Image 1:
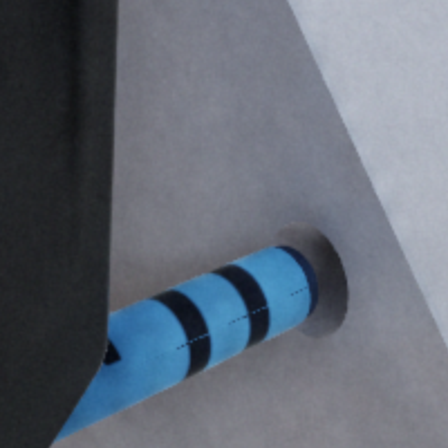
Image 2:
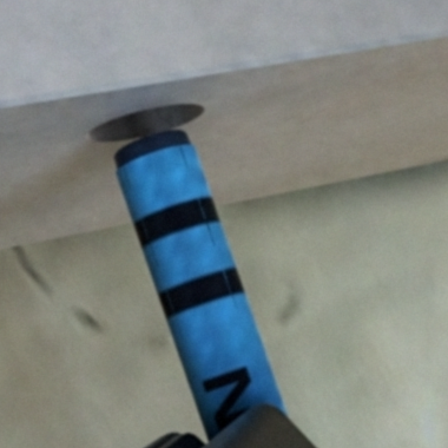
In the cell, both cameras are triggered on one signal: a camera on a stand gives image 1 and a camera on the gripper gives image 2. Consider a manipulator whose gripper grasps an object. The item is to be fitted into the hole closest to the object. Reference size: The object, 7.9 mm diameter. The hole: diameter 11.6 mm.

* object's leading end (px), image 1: [293, 280]
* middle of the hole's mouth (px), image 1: [307, 280]
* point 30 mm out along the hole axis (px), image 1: [29, 375]
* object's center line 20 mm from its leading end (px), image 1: [126, 356]
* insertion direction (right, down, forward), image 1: [0.65, -0.17, 0.74]
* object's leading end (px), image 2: [148, 142]
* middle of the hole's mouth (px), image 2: [145, 123]
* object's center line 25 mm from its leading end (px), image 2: [235, 391]
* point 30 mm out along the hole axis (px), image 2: [222, 429]
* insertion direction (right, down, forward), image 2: [-0.24, -0.97, 0.01]
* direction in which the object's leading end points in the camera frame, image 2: [-0.33, -0.94, 0.01]
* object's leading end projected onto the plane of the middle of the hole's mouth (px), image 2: [144, 122]
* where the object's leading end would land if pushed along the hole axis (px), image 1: [308, 275]
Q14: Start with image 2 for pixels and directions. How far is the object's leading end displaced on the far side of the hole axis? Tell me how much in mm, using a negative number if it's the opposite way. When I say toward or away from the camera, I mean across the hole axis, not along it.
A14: -0.6
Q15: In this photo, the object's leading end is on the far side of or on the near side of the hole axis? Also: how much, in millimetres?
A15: near side, 0.6 mm
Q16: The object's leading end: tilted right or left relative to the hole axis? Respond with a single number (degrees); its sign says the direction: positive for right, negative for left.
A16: -5
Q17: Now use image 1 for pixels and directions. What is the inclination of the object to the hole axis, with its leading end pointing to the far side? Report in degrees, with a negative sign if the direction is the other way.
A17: 2
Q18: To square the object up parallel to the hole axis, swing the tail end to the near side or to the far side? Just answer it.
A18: far side
